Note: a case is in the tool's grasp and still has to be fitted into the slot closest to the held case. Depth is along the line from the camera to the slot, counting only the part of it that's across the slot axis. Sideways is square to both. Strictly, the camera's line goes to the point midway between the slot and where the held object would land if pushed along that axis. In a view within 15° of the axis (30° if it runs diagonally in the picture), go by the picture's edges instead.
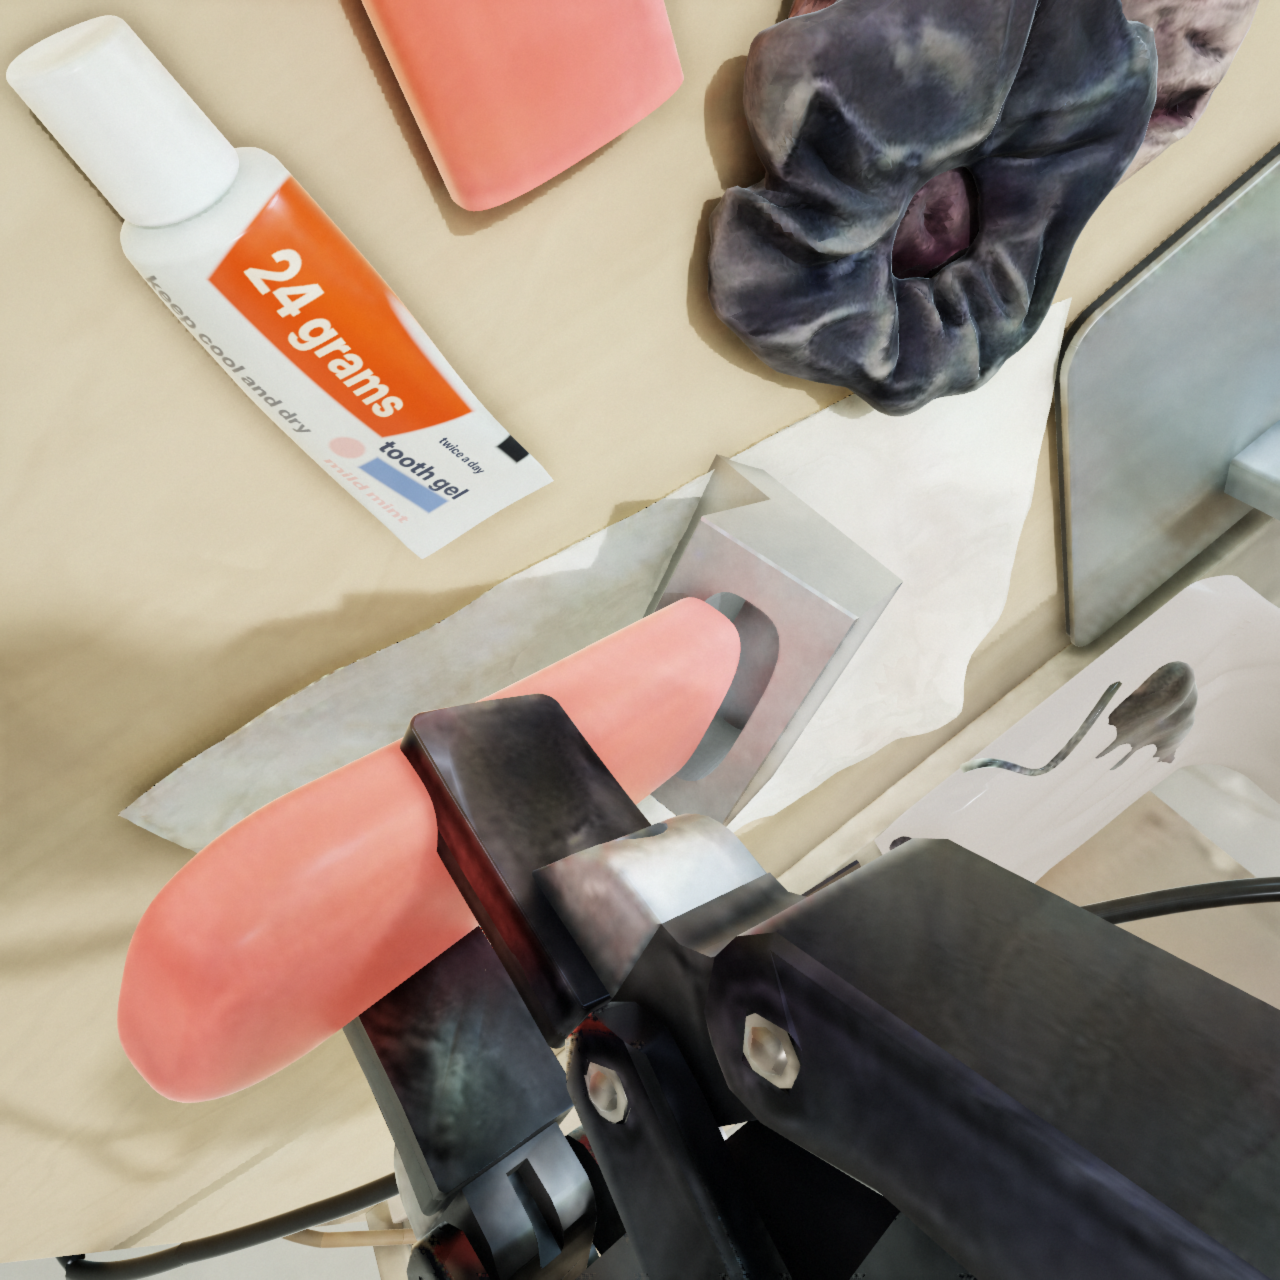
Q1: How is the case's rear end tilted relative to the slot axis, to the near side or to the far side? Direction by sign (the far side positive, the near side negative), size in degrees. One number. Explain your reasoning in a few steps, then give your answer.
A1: If it were straight, the case would be seen about 33° from end-on
It's seen about 33° from end-on
Its rear end leans 33 - 33 = 0°
Final answer: 0
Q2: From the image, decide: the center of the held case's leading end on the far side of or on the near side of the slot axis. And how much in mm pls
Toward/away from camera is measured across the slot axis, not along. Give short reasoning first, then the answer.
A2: Leading end at (675, 692), slot at (707, 691)
Gap along the axis ≈ 2.7 mm
Pushed straight in, it lands at (681, 689)
Its miss has a component of 19.8 px to the far side
Scale that way ≈ 4.12 px/mm
Offset = 19.8 / 4.12 = 4.8 mm
Final answer: far side, 4.8 mm
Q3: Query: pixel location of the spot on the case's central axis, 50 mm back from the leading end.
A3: (526, 789)
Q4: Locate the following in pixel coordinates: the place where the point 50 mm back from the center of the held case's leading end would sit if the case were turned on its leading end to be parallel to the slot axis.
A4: (527, 788)
